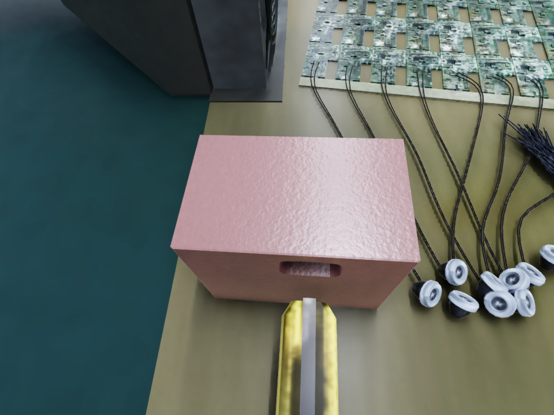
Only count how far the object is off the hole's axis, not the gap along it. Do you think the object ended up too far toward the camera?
No
